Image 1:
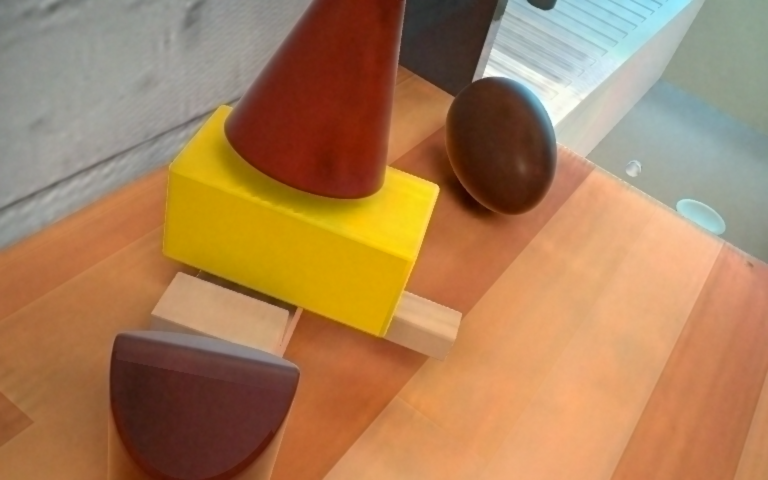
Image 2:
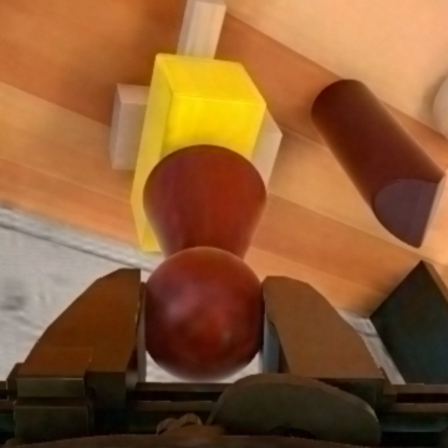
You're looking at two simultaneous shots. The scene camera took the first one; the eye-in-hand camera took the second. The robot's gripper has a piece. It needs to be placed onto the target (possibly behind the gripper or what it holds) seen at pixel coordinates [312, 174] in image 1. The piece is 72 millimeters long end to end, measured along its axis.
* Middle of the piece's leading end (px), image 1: [305, 154]
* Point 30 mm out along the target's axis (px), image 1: [339, 65]
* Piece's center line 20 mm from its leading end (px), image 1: [335, 75]
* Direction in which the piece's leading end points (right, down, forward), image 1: [-0.38, 0.80, 0.46]
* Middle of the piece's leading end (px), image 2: [204, 199]
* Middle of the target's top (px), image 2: [200, 182]
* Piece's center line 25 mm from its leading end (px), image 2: [204, 243]
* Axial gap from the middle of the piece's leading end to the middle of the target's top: 5.5 mm
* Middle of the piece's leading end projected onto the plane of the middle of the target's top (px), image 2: [201, 189]
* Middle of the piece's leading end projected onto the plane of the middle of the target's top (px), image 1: [300, 172]
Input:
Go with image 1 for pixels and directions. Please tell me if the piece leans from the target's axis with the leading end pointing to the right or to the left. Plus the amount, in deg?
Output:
7.1° left
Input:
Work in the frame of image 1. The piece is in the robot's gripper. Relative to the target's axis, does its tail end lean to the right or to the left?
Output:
Right
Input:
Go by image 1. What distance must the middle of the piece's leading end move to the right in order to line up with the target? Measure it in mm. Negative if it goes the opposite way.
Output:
+2.9
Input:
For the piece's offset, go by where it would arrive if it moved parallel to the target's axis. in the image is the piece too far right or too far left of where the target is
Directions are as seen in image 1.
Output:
too far left
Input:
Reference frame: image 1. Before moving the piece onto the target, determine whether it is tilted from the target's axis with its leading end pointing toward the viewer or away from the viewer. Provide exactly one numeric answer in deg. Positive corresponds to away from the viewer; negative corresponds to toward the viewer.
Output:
-12.8
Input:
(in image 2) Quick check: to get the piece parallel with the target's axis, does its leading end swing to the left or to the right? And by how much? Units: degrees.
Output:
9.9° left
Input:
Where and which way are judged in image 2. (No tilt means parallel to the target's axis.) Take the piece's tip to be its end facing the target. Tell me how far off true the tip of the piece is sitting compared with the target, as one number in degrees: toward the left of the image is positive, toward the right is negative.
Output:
-9.9°
